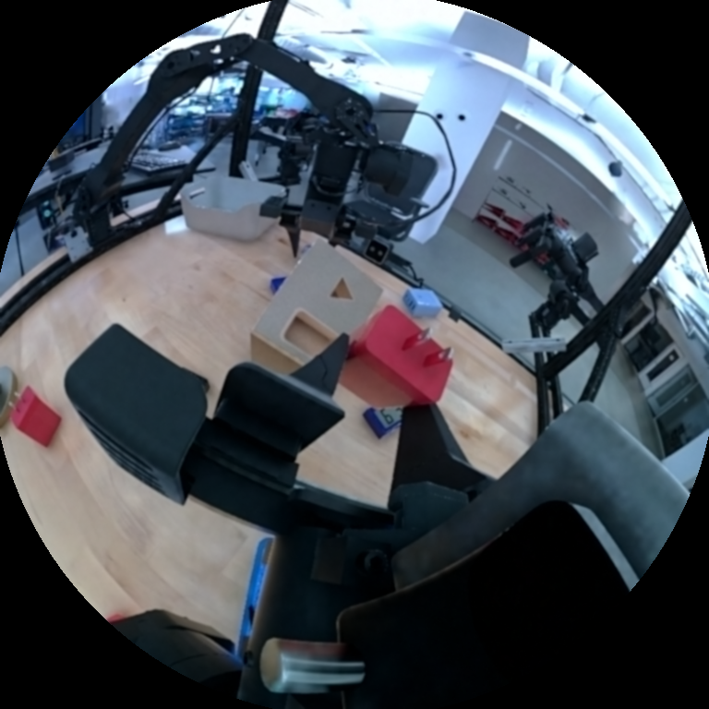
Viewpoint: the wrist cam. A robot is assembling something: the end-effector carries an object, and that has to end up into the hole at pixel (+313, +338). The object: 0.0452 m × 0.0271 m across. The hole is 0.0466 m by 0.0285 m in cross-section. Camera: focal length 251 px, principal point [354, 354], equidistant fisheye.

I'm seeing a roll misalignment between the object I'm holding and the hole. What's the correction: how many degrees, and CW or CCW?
6° CCW
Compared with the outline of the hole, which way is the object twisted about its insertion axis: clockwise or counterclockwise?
It's twisted clockwise.
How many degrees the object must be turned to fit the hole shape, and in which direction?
6° counterclockwise
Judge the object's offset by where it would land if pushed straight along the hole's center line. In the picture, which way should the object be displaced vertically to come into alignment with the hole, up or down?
Up
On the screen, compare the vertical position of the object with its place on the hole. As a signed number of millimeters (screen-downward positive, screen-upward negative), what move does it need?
-25 mm
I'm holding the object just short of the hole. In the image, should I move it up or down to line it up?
up
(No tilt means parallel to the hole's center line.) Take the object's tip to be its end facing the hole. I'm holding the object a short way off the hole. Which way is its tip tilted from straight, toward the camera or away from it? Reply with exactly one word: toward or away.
away
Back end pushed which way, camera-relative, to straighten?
Away from the camera.
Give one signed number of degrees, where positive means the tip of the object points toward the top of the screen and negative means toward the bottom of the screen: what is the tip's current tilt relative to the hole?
-14
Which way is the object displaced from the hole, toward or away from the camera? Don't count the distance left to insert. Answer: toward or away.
away
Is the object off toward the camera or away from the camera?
away from the camera
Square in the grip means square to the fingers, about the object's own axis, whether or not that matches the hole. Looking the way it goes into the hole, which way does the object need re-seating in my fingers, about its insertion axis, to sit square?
Counterclockwise
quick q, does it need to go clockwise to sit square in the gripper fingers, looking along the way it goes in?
no
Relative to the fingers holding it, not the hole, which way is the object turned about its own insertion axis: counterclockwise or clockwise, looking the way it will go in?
Clockwise
